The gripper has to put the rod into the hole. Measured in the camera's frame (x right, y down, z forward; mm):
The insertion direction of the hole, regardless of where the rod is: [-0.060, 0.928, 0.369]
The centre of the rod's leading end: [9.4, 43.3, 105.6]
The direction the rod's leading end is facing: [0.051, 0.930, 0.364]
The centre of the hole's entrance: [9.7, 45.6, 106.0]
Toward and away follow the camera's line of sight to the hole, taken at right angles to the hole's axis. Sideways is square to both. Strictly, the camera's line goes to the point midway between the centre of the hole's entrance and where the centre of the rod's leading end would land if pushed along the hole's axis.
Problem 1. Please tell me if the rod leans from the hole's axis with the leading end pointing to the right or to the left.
right
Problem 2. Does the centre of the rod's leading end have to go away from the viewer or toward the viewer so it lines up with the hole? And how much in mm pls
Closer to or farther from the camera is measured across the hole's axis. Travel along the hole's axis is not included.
0.5 mm toward
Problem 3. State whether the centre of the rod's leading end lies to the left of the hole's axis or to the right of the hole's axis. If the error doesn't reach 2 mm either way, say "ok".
ok
